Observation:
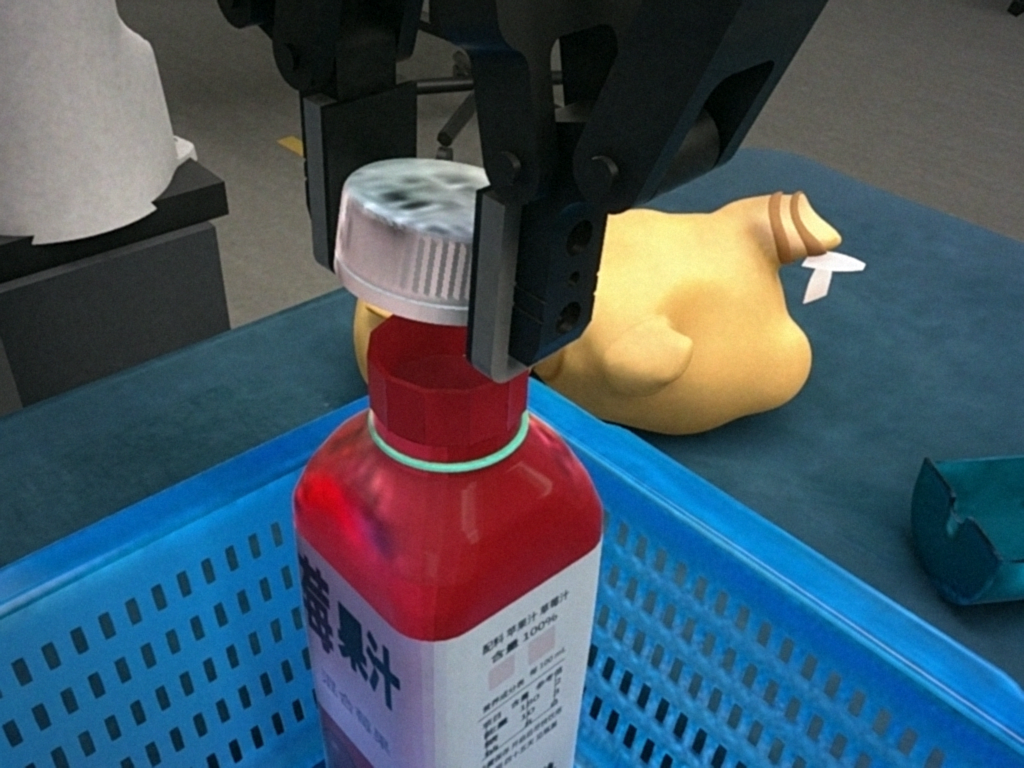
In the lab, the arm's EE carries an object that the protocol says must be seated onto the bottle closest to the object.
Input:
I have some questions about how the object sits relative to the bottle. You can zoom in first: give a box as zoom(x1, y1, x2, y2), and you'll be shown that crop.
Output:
zoom(250, 190, 560, 500)
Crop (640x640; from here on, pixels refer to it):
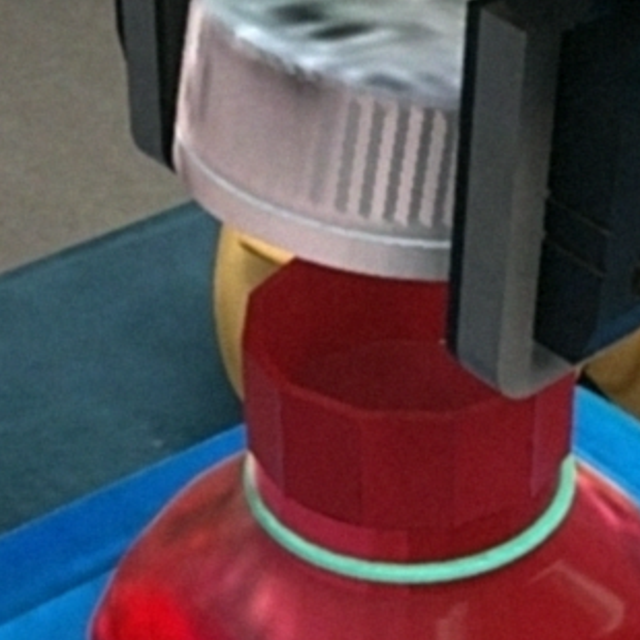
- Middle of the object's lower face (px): (388, 175)
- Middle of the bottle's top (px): (410, 320)
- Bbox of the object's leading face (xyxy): [173, 86, 595, 279]
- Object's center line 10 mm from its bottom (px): (402, 77)
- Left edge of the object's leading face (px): (174, 147)
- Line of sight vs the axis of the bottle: 56°
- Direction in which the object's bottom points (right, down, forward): [-0.17, 0.84, 0.51]
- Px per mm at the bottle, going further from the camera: 5.6
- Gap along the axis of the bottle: 18 mm
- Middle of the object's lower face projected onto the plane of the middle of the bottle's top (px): (389, 336)
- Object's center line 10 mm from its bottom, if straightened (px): (387, 80)
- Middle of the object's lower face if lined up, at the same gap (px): (410, 161)
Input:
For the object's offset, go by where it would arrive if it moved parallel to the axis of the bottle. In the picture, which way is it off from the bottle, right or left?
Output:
left
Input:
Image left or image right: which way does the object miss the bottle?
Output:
Image left
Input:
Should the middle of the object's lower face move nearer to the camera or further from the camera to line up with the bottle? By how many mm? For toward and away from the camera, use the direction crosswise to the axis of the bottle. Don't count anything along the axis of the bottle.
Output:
Further, 3 mm
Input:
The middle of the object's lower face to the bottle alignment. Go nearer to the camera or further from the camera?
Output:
Further
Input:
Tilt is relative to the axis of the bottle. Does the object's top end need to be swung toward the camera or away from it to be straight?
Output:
The top end needs to be swung toward the camera.
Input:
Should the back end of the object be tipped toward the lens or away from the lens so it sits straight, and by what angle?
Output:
Toward the lens, 5°
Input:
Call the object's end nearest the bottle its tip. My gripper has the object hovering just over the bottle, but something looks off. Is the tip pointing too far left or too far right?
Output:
Too far left.
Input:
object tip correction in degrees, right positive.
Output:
8
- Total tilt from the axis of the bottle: 9°
